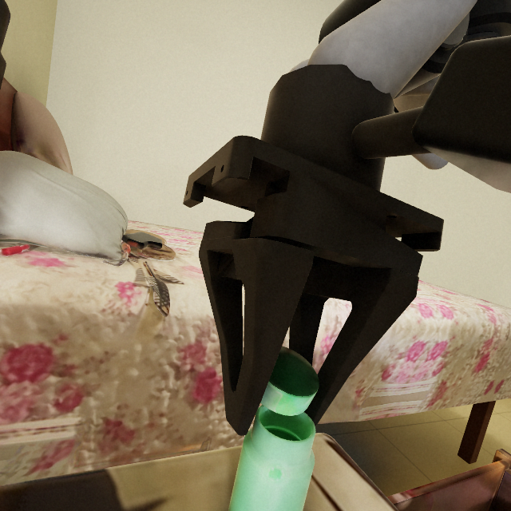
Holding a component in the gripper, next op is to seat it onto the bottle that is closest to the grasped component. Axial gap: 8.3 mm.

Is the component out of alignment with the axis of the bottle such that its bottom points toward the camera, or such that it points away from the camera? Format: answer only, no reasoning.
away
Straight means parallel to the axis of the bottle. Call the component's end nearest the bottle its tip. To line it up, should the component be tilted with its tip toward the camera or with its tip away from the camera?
Tilt it 10° with its tip toward the camera.
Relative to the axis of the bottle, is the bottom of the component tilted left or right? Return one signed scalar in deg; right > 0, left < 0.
-13
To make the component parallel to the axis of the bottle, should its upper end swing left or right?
left
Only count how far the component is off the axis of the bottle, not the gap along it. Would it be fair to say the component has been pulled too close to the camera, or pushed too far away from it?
pushed
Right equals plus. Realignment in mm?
6 mm
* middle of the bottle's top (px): x=285, y=420
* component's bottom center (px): x=277, y=386
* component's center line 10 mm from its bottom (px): x=286, y=369
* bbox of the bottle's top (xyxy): [255, 401, 316, 442]
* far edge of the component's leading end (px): x=283, y=367
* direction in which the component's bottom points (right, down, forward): [-0.37, 0.87, 0.33]
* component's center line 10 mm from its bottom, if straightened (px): x=282, y=365
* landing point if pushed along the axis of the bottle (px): x=273, y=404
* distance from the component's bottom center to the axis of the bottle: 10 mm
